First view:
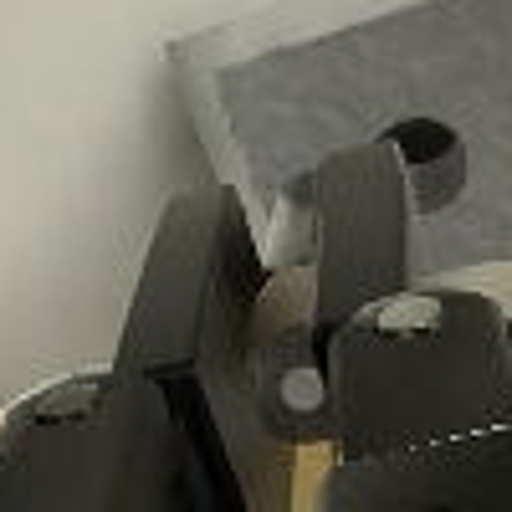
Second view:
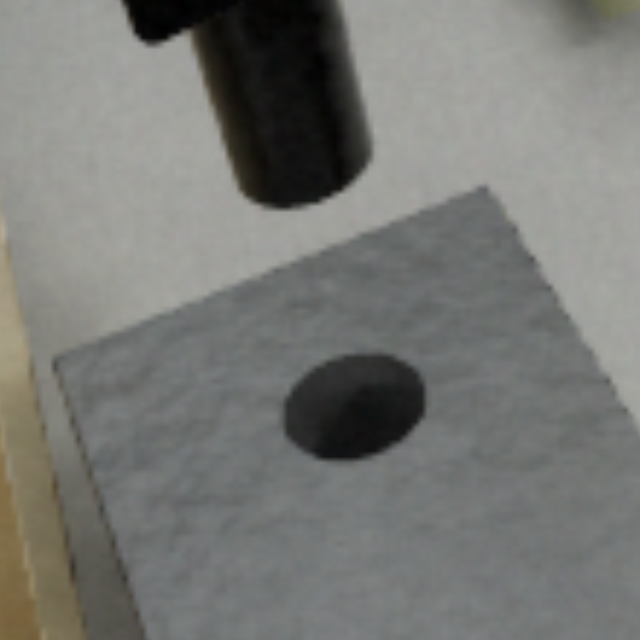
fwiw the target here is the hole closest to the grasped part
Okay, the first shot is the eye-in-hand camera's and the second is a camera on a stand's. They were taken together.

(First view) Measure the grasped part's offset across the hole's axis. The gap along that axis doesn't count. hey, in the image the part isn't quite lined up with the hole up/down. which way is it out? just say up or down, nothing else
down
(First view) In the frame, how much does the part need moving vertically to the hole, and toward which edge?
1 mm, toward the top edge
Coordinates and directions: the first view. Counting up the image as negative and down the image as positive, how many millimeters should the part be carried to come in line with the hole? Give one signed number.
-1 mm
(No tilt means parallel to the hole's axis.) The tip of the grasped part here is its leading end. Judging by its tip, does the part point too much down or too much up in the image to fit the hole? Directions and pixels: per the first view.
up
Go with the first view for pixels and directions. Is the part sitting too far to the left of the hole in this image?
Yes
